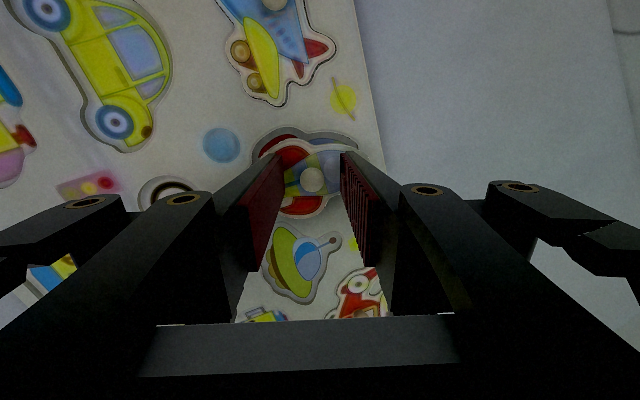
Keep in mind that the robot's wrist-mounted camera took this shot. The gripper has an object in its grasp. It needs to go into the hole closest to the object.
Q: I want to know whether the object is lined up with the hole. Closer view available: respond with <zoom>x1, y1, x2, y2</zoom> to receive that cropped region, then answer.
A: <zoom>170, 40, 420, 290</zoom>
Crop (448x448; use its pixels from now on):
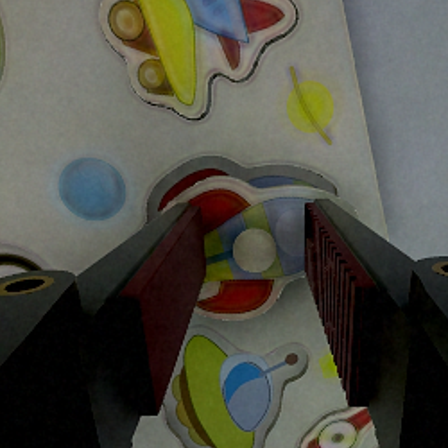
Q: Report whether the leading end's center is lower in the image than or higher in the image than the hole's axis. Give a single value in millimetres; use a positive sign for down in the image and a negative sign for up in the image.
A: +5
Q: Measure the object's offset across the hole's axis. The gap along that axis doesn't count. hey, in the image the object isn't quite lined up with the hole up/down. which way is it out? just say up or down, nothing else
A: down
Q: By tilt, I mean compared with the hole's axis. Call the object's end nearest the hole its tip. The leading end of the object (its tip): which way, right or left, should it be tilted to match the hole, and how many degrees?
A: Left, 9°
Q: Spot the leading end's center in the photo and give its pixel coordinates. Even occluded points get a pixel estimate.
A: (245, 245)
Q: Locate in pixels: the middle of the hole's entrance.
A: (234, 226)
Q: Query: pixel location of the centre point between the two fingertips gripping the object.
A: (254, 240)
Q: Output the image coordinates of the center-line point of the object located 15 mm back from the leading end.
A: (244, 258)
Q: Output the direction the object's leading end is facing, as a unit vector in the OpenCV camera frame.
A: [-0.03, -0.34, 0.94]
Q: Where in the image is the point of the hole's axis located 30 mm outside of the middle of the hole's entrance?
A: (246, 247)
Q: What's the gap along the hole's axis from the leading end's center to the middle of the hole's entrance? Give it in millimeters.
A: Can't tell exactly from nearly end-on: probably 2 to 17 mm. A look from the side would help.
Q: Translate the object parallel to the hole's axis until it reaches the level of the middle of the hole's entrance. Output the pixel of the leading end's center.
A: (243, 241)
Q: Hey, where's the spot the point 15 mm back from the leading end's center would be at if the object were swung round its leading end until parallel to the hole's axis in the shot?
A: (252, 257)
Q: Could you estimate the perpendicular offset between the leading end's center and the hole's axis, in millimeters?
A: 6 mm
